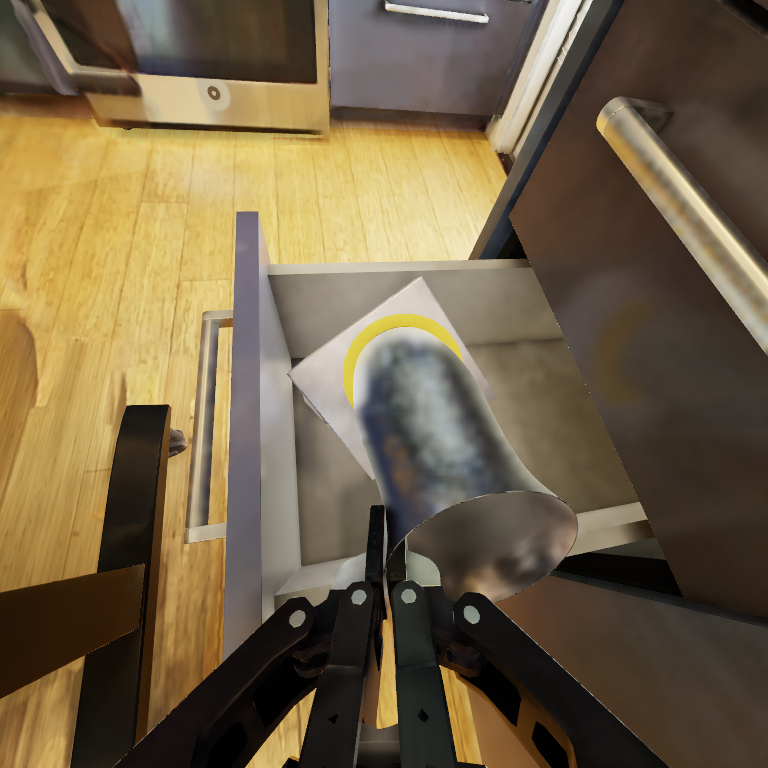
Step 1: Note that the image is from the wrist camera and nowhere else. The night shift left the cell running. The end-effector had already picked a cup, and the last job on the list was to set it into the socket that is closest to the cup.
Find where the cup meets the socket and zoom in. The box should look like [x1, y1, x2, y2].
[210, 240, 620, 650]
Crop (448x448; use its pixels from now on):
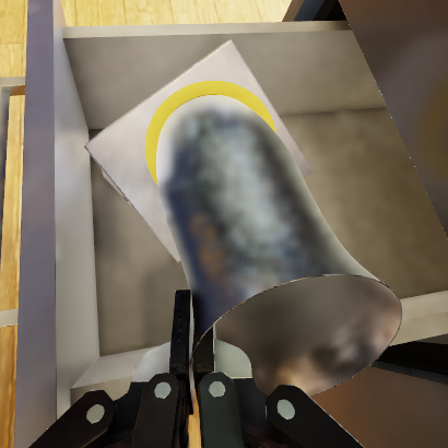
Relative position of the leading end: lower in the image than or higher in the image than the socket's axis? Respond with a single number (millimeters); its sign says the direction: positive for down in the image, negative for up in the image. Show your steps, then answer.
Leading end at (209, 143), socket at (211, 148)
Gap along the axis ≈ 13.6 mm
Pushed straight in, it lands at (207, 140)
Its miss has a component of 8.2 px up in the image
Scale that way ≈ 1.23 px/mm
Offset = 8.2 / 1.23 = 6.7 mm
Final answer: -6.7
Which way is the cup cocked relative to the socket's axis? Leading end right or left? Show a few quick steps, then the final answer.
Leading end at (209, 143)
50 mm back along its center line: (225, 181)
If it were straight, that would be at (220, 160)
The difference has a component of 6.6 px right
At about 1.59 px/mm, that's 6.6 / 1.59 = 4.2 mm
Its back end leans asin(4.2 / 50) = 5° that way, so its leading end points left
Final answer: left
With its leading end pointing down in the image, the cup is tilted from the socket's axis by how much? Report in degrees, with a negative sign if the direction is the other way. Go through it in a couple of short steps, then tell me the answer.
Leading end at (209, 143)
50 mm back along its center line: (225, 181)
If it were straight, that would be at (220, 160)
The difference has a component of 22.3 px down in the image
At about 1.54 px/mm, that's 22.3 / 1.54 = 14.5 mm
Its back end leans asin(14.5 / 50) = 17° that way, so its leading end points up in the image
Final answer: -17
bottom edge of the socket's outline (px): (211, 198)
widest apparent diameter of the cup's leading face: 104 px
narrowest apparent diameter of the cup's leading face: 88 px
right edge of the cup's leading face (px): (259, 141)
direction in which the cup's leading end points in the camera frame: [-0.15, -0.51, 0.85]
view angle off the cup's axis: 31 deg
